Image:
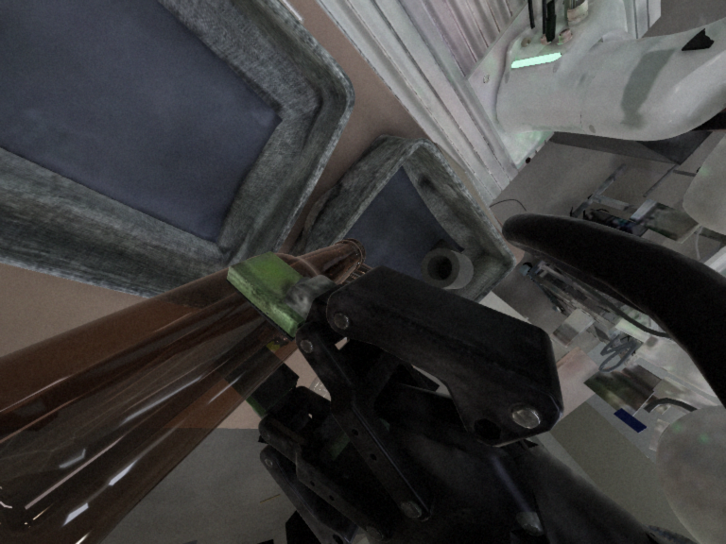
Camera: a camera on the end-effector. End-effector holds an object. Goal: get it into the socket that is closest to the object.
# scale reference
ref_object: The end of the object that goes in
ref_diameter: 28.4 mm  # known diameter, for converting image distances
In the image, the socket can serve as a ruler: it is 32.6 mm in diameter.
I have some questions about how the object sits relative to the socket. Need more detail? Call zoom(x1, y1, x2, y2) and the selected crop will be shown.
zoom(260, 90, 520, 350)
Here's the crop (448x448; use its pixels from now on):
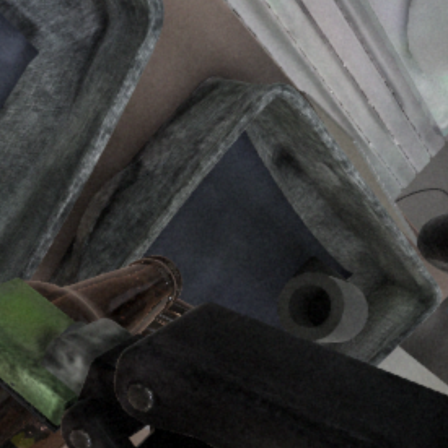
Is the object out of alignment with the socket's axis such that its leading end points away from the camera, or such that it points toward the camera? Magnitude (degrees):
away, 18 deg
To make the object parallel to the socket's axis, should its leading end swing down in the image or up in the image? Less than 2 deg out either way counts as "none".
down
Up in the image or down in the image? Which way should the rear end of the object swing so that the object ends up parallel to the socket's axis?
up
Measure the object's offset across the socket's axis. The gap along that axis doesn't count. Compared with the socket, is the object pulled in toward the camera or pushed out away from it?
Pushed out
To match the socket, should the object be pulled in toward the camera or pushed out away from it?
Pulled in
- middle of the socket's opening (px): (309, 306)
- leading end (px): (159, 279)
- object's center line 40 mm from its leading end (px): (117, 307)
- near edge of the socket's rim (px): (330, 310)
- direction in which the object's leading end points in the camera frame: [0.40, -0.35, 0.85]
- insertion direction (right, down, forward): [0.62, 0.07, 0.78]
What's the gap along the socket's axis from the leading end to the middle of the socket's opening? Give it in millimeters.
Can't tell exactly at this size: roughly 142 to 178 mm. A closer look would help.
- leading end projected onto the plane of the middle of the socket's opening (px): (295, 305)
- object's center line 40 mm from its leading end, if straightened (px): (96, 267)
